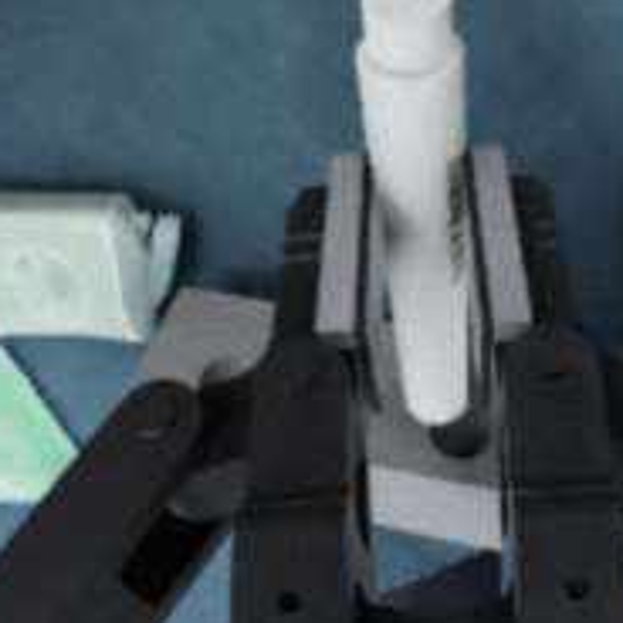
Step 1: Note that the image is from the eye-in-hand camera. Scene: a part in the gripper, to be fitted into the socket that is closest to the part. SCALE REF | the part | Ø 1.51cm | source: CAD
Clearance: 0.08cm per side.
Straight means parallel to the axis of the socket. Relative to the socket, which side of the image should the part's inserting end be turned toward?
Right

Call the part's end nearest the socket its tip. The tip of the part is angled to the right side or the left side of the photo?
It is angled to the left side.

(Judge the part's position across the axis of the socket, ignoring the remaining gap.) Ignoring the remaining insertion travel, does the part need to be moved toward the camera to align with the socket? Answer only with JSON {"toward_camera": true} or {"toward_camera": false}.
{"toward_camera": true}

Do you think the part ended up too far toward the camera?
No

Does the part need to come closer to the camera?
Yes.

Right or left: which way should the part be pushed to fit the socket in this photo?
It should be pushed to the right.

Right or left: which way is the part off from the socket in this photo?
It's off to the left.

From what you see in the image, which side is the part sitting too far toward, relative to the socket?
The left

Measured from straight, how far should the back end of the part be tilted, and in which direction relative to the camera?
4°, away from the camera

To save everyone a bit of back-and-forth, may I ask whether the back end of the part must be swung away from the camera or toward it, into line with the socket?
Away

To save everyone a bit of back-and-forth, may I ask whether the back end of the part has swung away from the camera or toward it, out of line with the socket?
Toward
